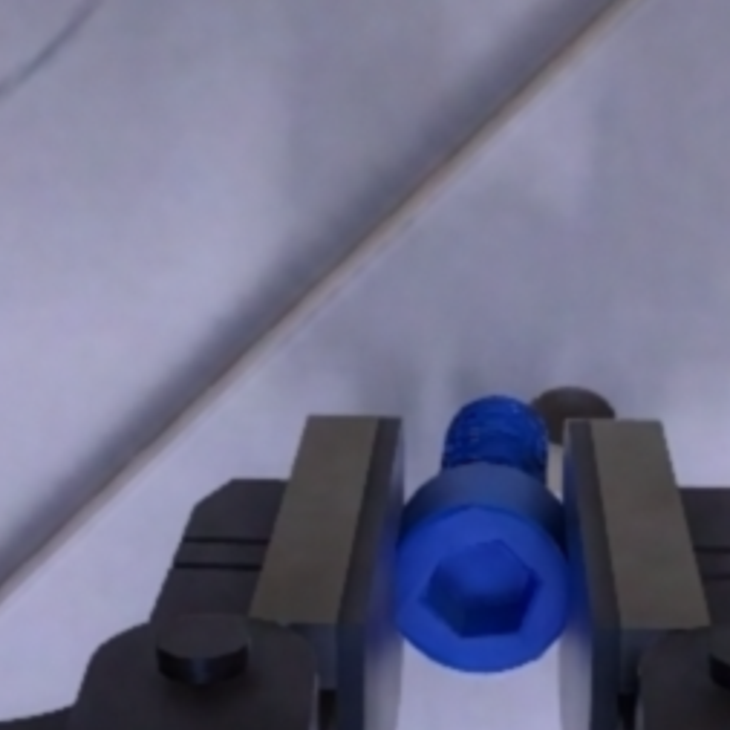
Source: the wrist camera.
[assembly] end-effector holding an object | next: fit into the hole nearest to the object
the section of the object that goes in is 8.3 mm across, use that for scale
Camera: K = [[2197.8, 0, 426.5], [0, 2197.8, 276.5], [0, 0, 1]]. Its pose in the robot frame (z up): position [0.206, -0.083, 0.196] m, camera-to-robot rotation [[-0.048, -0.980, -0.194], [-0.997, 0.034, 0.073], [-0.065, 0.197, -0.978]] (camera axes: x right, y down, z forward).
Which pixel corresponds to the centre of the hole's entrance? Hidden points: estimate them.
(569, 440)
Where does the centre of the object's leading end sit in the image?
(497, 442)
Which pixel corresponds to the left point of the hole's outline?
(514, 436)
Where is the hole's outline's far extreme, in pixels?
(565, 493)
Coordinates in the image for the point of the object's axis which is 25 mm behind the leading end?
(480, 572)
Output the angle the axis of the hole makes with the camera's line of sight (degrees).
16°
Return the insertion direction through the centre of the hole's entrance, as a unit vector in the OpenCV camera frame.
[0.06, -0.20, 0.98]
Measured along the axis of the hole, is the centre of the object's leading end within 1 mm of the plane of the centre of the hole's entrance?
no
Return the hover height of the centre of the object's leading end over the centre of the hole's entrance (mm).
4.6 mm
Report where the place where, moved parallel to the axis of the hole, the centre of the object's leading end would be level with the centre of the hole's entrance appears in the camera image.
(498, 426)
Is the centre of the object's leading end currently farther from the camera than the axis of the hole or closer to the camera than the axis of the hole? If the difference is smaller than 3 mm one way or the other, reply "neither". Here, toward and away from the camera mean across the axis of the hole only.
neither
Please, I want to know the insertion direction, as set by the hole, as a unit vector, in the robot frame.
[0.00, 0.00, -1.00]
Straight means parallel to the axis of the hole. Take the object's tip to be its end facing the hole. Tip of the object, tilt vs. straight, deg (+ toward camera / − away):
6°
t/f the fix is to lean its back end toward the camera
true
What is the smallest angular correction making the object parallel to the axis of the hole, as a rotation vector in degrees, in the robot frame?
[1, 6, 0]
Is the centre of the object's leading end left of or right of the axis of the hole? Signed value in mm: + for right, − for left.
-5.9
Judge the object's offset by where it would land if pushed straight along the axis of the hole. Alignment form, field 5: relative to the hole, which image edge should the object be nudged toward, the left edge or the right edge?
Right edge
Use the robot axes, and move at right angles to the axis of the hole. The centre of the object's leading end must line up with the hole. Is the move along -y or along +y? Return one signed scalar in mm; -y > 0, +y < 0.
5.8
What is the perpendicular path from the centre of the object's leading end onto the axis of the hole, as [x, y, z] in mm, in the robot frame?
[-1.4, -5.8, 0.0]
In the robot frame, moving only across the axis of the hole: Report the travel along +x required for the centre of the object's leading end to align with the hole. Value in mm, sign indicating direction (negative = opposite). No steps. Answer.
-1.4
